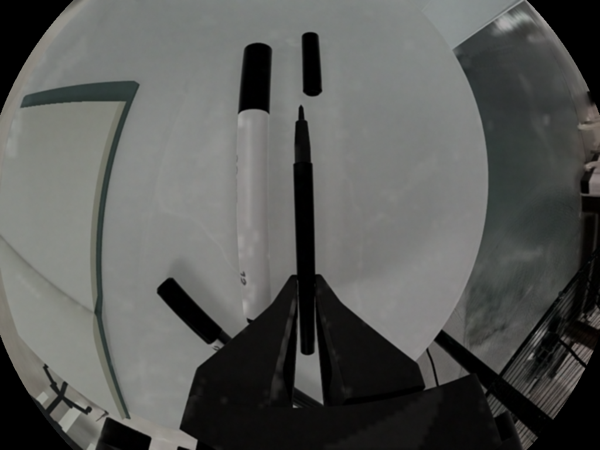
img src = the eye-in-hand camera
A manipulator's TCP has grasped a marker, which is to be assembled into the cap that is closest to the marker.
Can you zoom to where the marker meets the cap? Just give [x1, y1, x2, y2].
[270, 60, 370, 160]
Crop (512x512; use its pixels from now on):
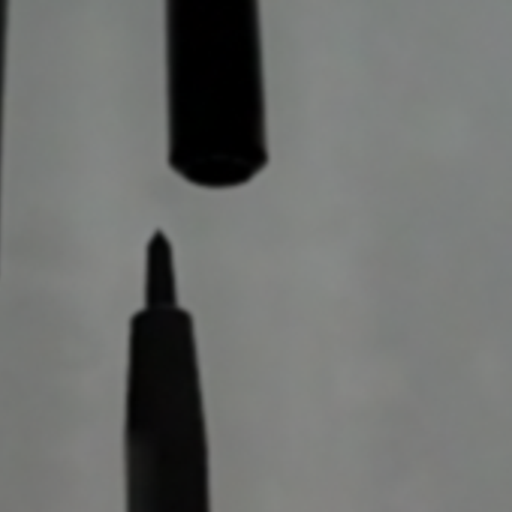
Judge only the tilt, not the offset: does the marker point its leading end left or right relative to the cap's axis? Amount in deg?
left, 0.9°
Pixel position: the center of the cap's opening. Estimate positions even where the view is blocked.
(218, 172)
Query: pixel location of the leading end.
(158, 228)
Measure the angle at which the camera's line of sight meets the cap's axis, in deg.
62.4°
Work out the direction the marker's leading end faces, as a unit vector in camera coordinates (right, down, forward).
[-0.03, -0.99, -0.12]
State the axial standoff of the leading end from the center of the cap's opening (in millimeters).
6.9 mm
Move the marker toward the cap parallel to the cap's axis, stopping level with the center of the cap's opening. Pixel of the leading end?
(157, 170)
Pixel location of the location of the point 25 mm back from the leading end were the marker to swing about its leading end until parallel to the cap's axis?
(162, 462)
